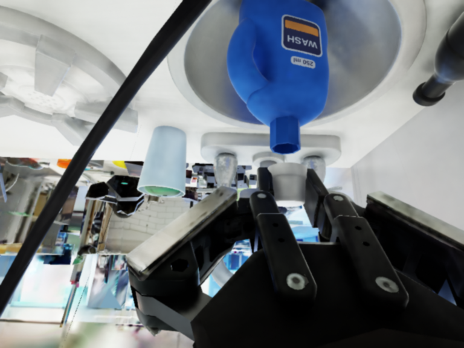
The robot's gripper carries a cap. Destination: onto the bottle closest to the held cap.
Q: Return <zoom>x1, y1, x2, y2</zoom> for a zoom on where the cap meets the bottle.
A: <zoom>230, 130, 340, 240</zoom>
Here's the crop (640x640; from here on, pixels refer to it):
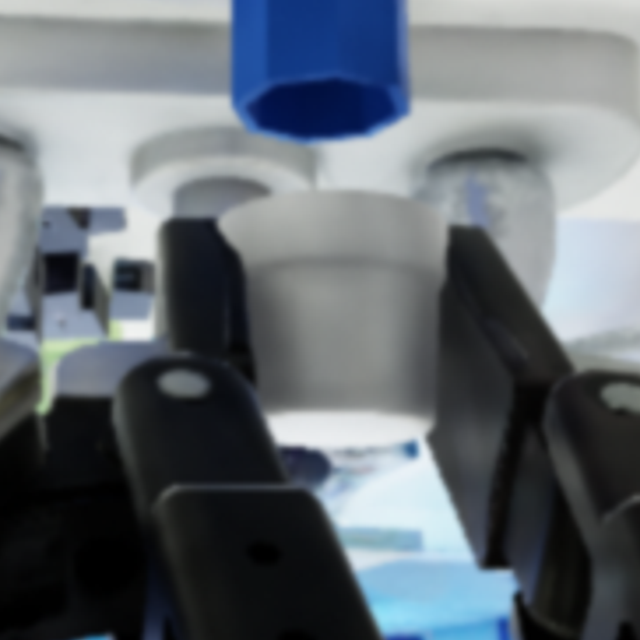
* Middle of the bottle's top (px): (320, 110)
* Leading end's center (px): (328, 227)
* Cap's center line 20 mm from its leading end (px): (331, 403)
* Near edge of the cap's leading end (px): (327, 187)
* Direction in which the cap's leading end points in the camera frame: [0.05, -0.95, 0.31]
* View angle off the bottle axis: 66 deg
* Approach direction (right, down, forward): [0.05, -0.95, 0.32]
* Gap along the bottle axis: 13.6 mm
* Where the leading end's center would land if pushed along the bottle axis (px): (325, 115)
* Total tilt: 1 deg
